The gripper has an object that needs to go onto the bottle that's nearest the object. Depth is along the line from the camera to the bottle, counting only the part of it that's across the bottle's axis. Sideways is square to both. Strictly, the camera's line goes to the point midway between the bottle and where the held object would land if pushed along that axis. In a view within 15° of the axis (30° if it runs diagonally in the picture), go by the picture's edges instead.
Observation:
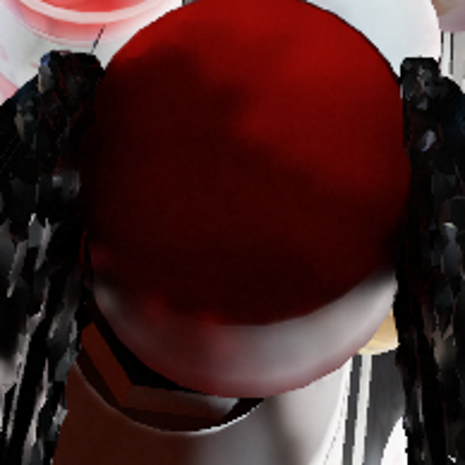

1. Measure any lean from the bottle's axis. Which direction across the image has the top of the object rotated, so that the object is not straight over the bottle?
Left

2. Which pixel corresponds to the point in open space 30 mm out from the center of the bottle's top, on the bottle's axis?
[264, 137]

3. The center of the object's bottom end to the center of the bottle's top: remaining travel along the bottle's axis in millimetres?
5.2 mm

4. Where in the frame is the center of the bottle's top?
[203, 250]

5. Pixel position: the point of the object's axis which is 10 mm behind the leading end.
[248, 166]

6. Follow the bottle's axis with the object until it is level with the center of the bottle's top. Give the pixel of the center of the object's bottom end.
[238, 228]

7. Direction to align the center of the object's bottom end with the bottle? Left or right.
left

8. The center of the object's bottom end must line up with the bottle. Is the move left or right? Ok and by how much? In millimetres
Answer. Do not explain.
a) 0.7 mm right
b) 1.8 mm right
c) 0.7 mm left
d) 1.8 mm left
d

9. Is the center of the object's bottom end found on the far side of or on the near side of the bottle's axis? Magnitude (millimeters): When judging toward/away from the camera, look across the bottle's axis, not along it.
far side, 3.6 mm

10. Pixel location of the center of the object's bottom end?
[248, 211]
